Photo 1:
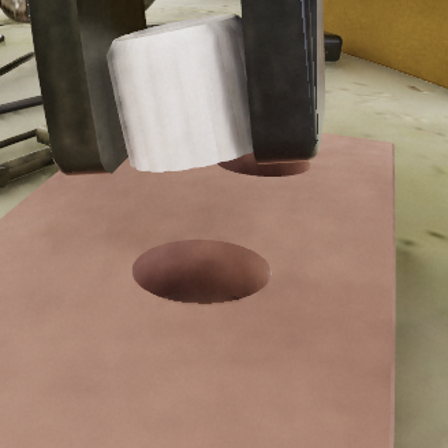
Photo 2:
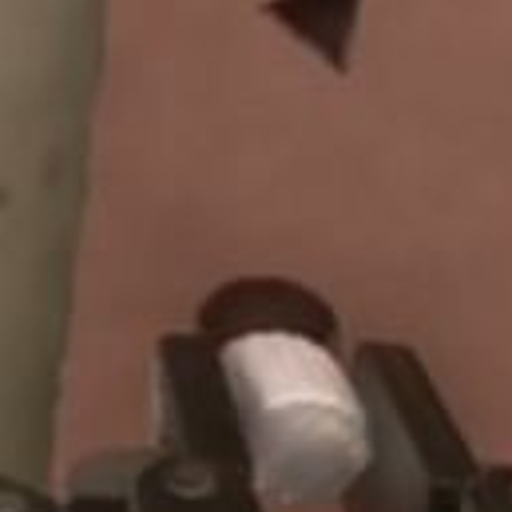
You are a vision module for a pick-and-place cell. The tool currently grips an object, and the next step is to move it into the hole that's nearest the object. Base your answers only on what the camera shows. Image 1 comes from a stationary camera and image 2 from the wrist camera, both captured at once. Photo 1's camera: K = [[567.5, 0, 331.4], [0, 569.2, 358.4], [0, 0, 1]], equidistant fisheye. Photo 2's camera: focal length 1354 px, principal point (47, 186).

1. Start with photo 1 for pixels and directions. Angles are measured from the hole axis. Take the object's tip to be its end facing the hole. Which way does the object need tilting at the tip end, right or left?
Left

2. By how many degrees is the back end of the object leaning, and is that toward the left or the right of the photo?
12°, toward the left.
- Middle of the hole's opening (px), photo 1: (201, 268)
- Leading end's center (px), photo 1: (200, 147)
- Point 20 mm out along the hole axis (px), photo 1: (200, 134)
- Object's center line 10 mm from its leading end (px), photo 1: (185, 72)
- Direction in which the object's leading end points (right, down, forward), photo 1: [0.10, 0.76, 0.64]
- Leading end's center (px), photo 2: (269, 390)
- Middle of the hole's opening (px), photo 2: (266, 335)
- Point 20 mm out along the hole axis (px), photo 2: (270, 398)
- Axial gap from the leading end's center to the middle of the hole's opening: 18 mm
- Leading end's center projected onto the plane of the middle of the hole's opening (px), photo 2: (266, 333)
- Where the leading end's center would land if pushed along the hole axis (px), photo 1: (201, 269)
